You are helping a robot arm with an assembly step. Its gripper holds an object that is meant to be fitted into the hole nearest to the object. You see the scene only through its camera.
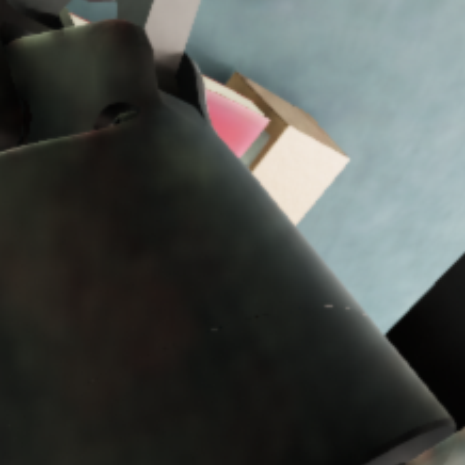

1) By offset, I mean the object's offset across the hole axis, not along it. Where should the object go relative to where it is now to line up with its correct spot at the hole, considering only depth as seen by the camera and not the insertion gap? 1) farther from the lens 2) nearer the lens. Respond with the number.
1
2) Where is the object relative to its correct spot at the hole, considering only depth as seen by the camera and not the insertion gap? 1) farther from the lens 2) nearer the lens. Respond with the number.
2
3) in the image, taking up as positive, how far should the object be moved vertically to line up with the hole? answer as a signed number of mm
-10.7 mm
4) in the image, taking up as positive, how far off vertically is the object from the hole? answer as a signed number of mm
+10.7 mm
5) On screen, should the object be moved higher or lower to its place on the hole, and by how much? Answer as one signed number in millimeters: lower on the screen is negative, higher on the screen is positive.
-10.7 mm
